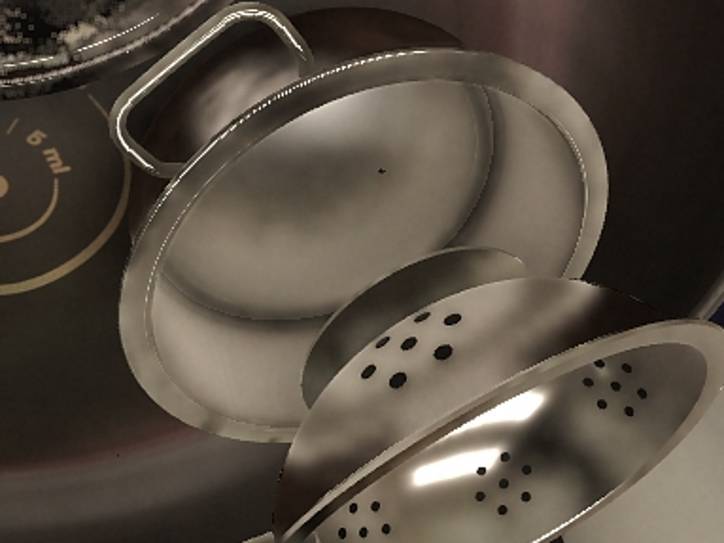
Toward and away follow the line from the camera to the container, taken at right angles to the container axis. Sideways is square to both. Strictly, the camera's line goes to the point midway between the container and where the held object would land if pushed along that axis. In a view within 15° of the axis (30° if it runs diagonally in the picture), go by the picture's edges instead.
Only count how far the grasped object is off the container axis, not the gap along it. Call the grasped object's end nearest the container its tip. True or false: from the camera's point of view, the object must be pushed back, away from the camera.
False
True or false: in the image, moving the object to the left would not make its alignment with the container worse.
True
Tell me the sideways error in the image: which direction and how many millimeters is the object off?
Right, 1 mm
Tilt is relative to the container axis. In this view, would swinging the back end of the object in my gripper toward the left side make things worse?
No
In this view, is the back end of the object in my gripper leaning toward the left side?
No
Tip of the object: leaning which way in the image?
Left
